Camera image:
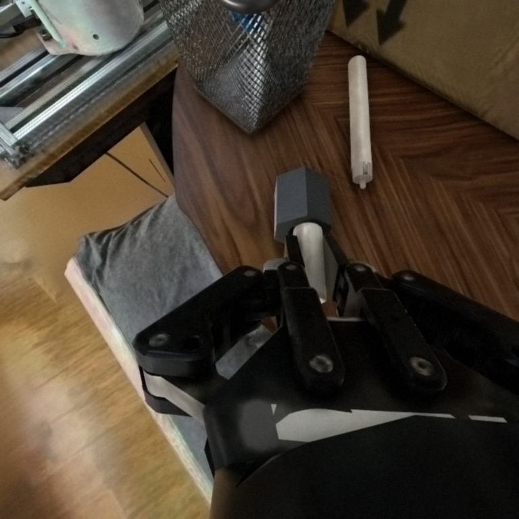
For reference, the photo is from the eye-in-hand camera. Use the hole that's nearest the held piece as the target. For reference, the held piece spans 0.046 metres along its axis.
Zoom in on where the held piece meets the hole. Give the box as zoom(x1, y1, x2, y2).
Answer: zoom(250, 180, 360, 290)
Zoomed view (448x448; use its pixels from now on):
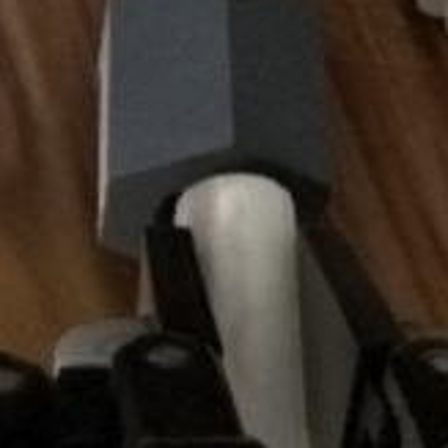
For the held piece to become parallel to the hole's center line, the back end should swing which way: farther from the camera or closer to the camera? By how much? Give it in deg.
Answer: 4° closer
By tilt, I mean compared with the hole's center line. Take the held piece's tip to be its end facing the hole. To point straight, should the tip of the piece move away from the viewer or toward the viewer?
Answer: away
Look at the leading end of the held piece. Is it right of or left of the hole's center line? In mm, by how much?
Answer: 3.2 mm right
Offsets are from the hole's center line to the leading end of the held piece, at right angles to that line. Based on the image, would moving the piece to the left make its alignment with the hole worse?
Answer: No
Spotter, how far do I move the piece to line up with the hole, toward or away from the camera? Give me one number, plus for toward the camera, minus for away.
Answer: -8.6 mm
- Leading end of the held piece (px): [231, 199]
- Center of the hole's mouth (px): [211, 218]
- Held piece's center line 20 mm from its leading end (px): [237, 320]
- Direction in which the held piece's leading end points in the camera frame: [0.02, -0.92, 0.39]
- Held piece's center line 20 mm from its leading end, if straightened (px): [236, 316]
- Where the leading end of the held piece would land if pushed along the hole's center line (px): [231, 187]
